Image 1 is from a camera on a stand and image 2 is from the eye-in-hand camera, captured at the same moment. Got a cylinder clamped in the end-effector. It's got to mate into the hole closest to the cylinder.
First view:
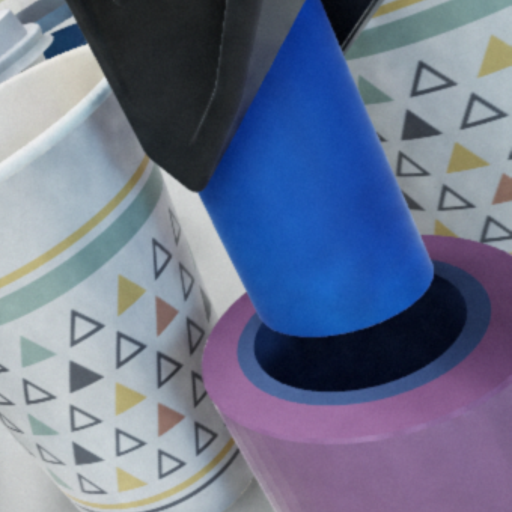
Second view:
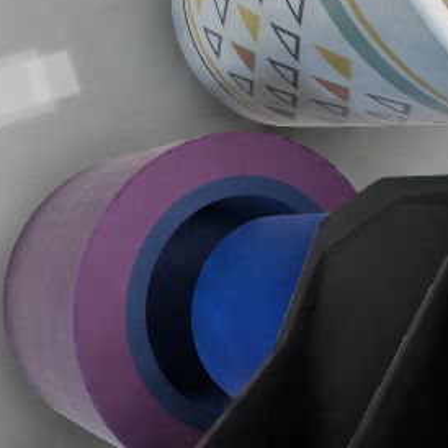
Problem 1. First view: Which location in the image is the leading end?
[340, 290]

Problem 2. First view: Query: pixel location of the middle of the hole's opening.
[351, 325]

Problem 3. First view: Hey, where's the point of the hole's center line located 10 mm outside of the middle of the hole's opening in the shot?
[331, 283]

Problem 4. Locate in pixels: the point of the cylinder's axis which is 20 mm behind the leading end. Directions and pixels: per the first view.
[299, 198]

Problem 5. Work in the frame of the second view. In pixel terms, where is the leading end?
[273, 309]

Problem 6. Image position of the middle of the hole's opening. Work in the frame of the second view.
[247, 302]

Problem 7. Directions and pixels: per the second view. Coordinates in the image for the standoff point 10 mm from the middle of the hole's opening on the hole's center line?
[273, 305]

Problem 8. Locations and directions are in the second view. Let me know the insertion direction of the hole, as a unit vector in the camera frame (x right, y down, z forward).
[-0.50, 0.17, 0.85]

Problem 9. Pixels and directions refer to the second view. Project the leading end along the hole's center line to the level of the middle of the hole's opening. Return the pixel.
[255, 306]

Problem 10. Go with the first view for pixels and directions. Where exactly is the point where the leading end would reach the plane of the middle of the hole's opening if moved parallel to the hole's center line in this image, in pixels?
[354, 319]

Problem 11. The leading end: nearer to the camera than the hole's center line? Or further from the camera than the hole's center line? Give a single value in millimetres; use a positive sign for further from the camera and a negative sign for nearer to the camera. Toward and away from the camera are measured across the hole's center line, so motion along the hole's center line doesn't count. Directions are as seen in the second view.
2

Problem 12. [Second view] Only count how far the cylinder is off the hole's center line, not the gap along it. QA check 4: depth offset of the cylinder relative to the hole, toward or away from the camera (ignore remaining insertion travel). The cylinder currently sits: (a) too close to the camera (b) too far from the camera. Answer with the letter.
b

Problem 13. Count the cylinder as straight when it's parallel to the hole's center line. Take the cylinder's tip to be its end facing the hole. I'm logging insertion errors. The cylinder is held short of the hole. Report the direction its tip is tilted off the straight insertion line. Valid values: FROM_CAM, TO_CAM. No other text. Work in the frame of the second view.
TO_CAM

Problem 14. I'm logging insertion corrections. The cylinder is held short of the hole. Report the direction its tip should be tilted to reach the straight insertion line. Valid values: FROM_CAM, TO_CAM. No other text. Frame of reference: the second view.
FROM_CAM
